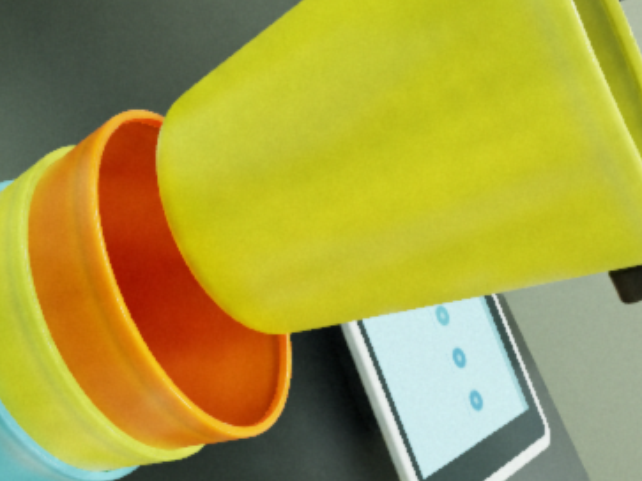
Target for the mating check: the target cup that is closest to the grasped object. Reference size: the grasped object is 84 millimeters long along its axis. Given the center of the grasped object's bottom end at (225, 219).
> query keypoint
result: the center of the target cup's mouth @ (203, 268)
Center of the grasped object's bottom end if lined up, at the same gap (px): (232, 256)
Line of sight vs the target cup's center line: 64°
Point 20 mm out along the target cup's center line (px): (280, 235)

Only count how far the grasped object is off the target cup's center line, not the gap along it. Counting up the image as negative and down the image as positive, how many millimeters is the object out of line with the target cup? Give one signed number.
-8 mm

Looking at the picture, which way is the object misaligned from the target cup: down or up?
Up
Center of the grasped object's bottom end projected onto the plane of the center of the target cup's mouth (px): (196, 232)
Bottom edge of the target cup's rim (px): (269, 417)

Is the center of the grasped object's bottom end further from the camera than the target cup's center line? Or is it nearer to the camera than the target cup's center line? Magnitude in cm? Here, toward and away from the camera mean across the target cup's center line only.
Further, 0.4 cm

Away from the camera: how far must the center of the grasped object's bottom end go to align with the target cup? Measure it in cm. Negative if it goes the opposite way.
-0.4

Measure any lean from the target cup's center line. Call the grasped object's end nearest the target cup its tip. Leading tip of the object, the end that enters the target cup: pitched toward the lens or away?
Away

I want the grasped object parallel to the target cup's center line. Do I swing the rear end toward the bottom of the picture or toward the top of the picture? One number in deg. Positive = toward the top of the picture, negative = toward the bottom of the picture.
0
